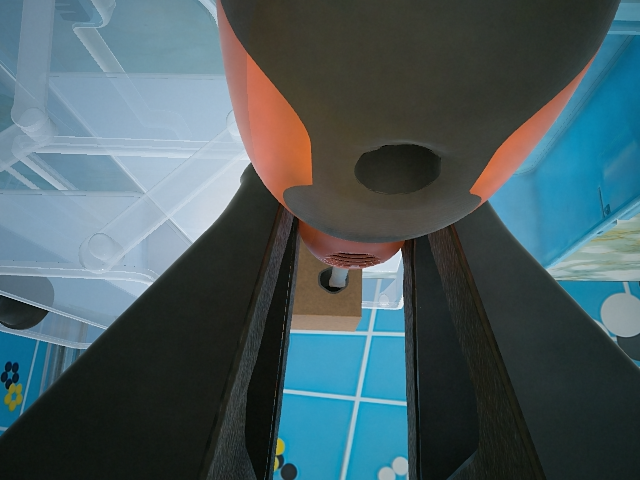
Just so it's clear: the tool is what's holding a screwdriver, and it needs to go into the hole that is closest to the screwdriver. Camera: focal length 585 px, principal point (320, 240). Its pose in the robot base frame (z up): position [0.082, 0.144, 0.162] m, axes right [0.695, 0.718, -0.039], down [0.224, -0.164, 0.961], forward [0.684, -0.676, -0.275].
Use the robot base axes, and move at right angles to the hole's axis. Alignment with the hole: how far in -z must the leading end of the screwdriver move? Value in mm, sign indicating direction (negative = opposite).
3
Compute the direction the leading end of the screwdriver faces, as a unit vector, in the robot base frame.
[0.72, -0.70, -0.07]
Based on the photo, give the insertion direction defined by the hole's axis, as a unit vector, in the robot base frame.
[0.72, -0.70, 0.00]
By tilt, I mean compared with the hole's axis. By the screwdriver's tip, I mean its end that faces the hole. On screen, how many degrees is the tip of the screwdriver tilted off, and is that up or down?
4°, up
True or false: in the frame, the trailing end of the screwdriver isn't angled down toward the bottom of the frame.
False
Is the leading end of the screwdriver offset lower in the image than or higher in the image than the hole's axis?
Lower
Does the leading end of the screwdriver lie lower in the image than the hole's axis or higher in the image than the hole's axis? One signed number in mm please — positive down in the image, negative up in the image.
3
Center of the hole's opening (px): (333, 279)
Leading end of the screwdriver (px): (336, 286)
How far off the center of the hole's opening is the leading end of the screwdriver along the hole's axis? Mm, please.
Unclear when looking along the axis: probably 0 to 8 mm. A look from the side would settle it.
